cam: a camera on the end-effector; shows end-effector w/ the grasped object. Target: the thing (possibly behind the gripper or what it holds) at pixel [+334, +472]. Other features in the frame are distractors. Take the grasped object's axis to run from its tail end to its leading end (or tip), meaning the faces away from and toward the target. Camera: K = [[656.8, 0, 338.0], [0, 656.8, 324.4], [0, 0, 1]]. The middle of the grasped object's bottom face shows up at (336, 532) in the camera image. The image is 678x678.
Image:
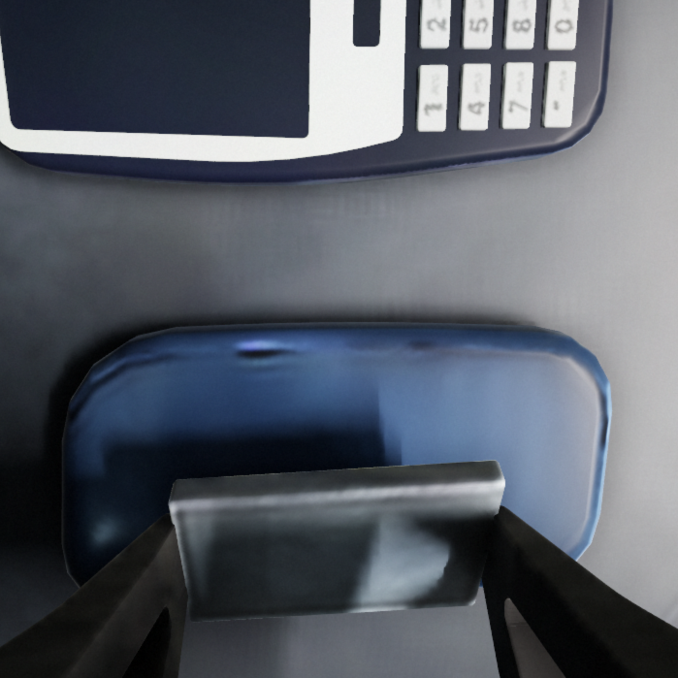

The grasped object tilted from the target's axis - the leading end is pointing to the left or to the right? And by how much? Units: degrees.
Left, 1.1 degrees
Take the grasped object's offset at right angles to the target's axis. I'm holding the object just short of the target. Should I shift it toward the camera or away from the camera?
I should shift it toward the camera.
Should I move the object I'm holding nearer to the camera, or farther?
I should move it nearer.
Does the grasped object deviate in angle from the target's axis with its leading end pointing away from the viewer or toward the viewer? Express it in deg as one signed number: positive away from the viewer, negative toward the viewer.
-21.8
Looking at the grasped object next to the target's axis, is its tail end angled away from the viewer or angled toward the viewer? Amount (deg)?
Away, 21.8 degrees
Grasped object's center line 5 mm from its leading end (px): (337, 555)
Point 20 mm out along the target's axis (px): (335, 516)
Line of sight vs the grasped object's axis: 48.1 degrees
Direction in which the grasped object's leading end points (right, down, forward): [-0.03, -0.51, 0.86]
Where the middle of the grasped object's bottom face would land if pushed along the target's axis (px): (335, 486)
